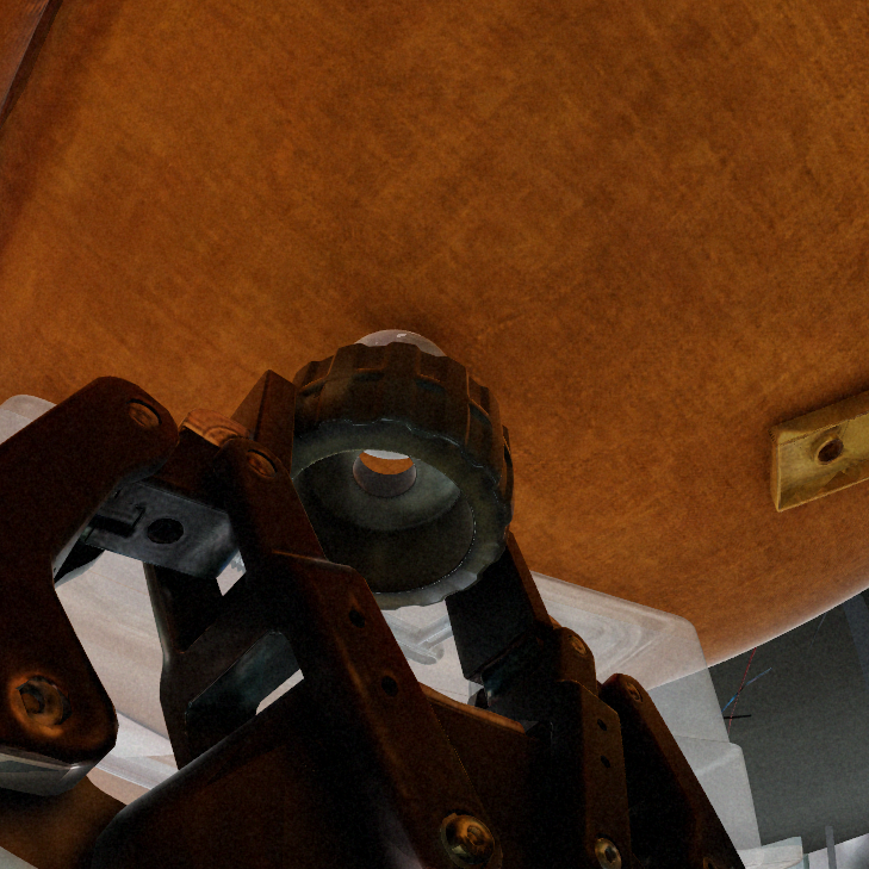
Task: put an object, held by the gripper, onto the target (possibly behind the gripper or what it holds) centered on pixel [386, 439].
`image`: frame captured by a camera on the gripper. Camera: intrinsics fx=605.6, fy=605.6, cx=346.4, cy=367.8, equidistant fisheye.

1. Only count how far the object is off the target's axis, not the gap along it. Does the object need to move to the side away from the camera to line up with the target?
Yes

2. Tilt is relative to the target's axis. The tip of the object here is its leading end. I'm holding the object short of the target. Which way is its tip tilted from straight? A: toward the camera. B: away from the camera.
B

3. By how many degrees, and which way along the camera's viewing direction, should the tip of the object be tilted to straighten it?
10° toward the camera

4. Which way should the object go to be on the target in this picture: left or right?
left

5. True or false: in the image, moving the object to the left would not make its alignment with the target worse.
True
